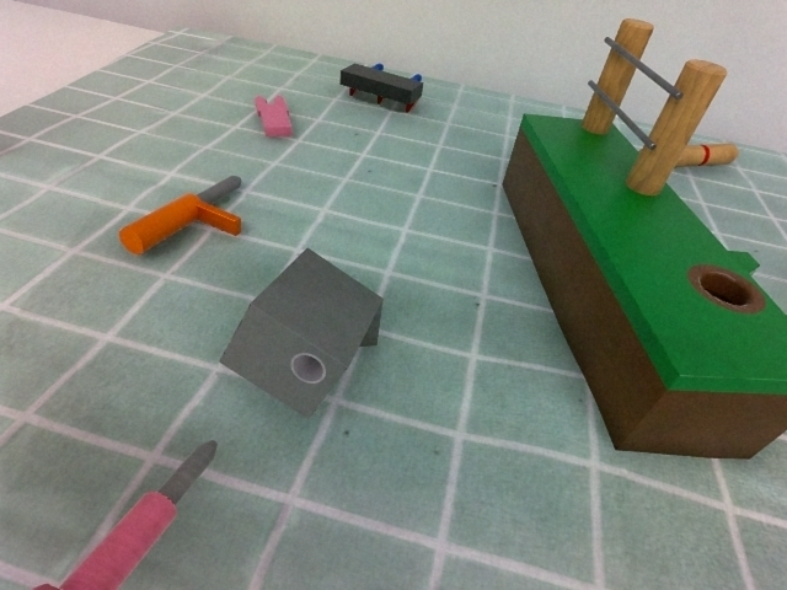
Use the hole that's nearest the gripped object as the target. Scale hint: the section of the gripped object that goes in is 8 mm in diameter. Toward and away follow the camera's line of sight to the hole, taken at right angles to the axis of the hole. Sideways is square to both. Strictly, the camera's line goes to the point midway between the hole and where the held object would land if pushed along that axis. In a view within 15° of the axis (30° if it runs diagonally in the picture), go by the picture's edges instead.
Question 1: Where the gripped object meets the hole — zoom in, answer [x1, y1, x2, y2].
[100, 290, 380, 570]
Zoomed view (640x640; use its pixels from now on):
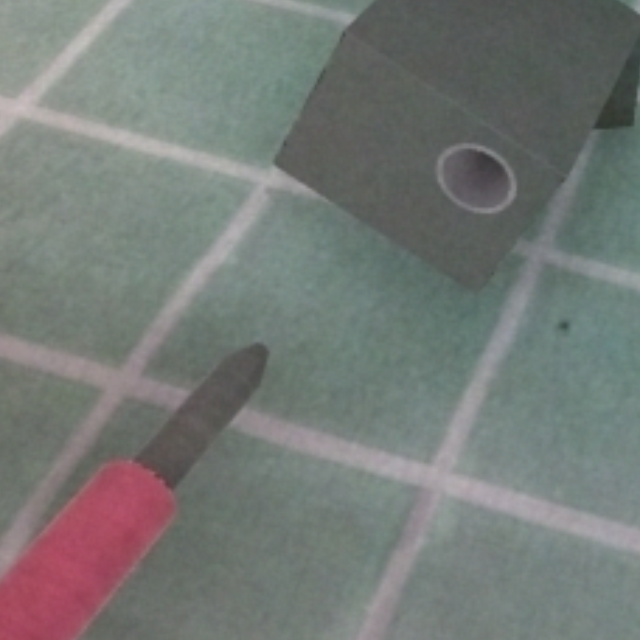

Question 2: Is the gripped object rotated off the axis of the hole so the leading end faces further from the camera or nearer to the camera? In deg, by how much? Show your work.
Leading end at [261, 348]
30 mm back along its center line: [51, 593]
If it were straight, that would be at [65, 609]
The difference has a component of 5.1 px nearer to the camera
At about 5.84 px/mm, that's 5.1 / 5.84 = 0.9 mm
Its back end leans asin(0.9 / 30) = 2° that way, so its leading end points further from the camera
Answer: further, 2°

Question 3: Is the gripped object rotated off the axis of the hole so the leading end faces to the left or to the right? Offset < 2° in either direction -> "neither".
right
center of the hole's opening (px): [476, 178]
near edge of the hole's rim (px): [492, 156]
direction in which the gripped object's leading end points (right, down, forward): [0.25, -0.40, 0.88]
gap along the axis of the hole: 34.5 mm
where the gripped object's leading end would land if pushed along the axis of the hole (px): [400, 164]
